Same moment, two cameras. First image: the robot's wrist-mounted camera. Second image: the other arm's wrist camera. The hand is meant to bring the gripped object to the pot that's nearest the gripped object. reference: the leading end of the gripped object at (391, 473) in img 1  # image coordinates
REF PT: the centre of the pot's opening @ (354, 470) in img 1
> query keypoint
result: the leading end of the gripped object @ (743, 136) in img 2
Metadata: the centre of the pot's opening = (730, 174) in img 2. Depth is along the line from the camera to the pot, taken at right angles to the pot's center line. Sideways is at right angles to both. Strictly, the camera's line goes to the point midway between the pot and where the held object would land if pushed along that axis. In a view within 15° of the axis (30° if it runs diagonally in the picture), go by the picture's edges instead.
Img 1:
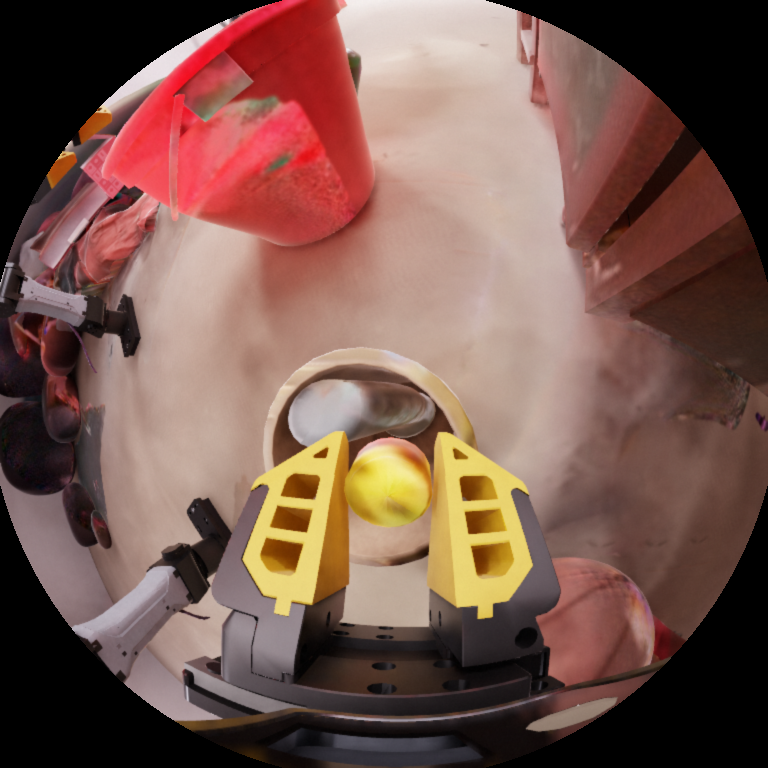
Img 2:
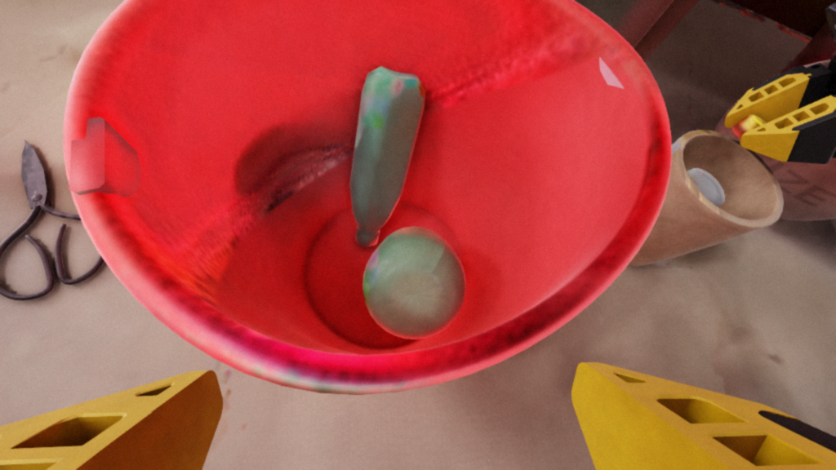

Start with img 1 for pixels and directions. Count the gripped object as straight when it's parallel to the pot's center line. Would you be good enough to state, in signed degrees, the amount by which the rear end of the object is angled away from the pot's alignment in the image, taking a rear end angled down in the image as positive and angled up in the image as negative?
+8°
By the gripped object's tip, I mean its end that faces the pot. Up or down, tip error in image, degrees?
Up 8°
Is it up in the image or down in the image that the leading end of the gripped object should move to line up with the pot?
down
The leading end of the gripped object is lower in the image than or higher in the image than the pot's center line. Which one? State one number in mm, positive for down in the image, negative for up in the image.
-10.1
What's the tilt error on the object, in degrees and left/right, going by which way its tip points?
10° left
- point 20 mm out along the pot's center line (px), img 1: (338, 482)
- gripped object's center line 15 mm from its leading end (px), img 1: (387, 493)
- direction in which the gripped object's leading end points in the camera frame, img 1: [0.11, -0.15, 0.98]
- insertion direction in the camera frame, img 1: [0.28, 0.00, 0.96]
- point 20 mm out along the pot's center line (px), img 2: (749, 163)
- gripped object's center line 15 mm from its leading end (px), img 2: (760, 125)
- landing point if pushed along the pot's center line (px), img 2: (717, 153)
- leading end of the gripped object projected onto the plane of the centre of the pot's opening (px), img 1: (405, 455)
